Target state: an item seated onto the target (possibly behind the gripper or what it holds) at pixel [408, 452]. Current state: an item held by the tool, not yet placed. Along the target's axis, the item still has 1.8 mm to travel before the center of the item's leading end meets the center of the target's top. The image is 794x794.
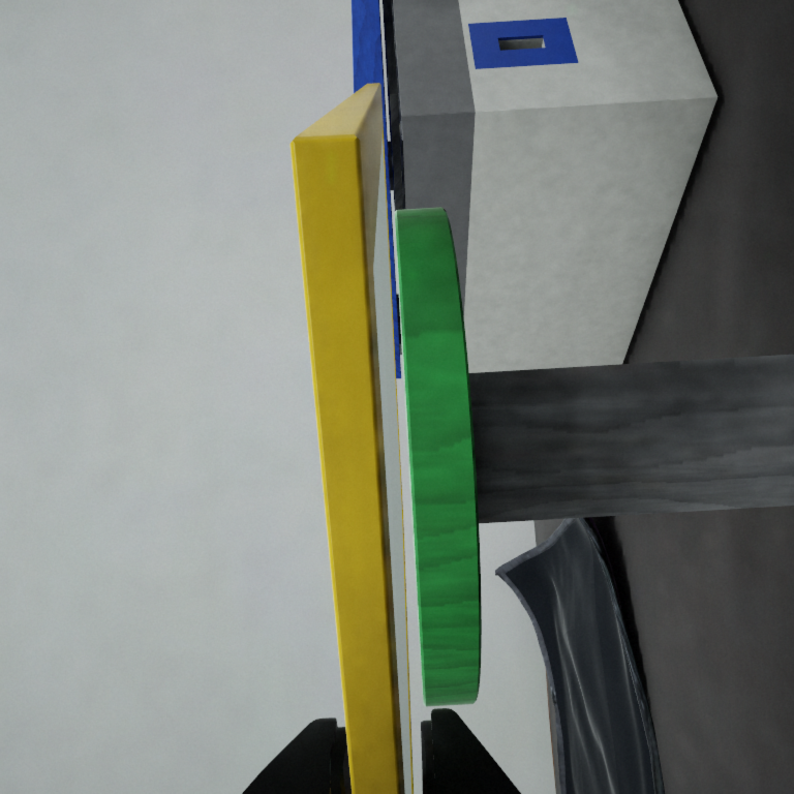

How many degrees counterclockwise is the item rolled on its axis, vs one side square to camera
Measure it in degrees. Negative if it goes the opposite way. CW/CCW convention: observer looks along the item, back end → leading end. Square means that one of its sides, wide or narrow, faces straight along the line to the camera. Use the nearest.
-27
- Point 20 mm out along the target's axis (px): (277,460)
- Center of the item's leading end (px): (397,461)
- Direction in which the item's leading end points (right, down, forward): [1.00, -0.05, -0.01]
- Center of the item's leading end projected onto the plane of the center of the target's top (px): (408,460)
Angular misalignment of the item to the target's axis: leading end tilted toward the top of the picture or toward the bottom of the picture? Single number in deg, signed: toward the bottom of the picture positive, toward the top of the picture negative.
1
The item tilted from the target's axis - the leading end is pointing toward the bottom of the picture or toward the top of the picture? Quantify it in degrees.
1° down
